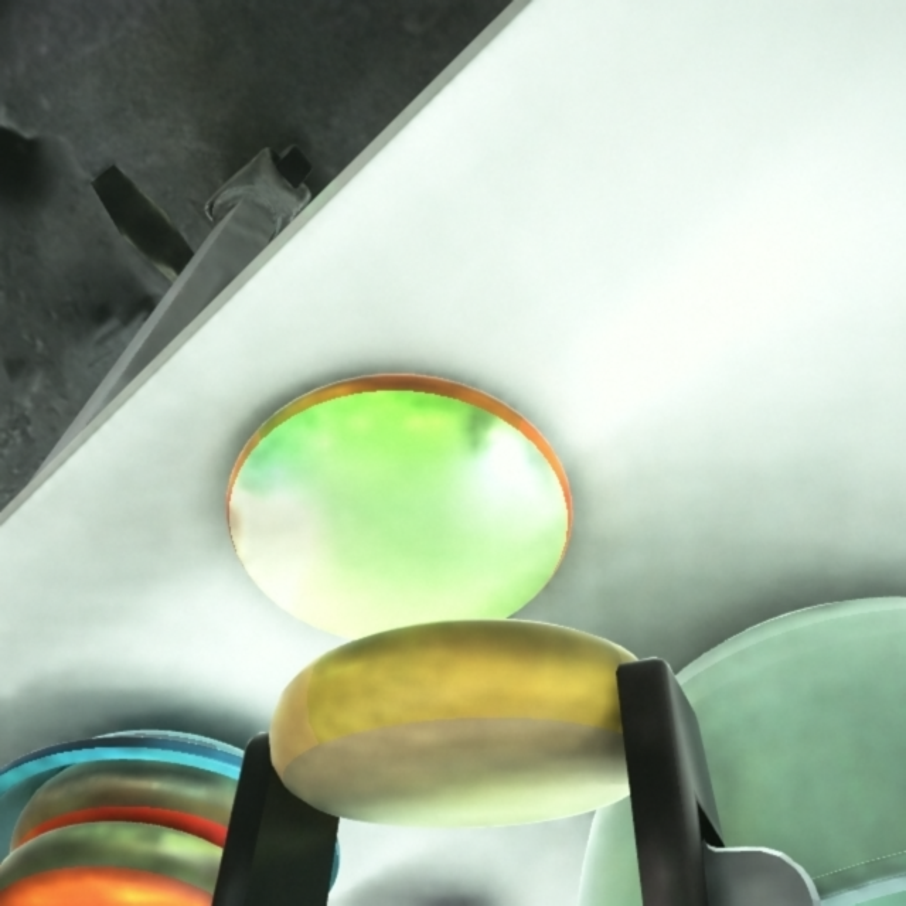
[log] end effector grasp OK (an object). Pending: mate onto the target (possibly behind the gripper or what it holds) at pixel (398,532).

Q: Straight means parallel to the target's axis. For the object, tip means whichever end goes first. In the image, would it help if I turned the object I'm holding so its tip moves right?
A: Yes
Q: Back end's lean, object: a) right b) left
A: a
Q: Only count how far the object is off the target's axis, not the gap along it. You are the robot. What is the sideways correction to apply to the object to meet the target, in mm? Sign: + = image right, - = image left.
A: -13.5 mm
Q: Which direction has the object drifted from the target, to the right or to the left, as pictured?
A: It has drifted to the right.
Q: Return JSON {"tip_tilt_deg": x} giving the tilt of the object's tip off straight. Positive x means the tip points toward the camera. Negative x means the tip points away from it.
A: {"tip_tilt_deg": 20}
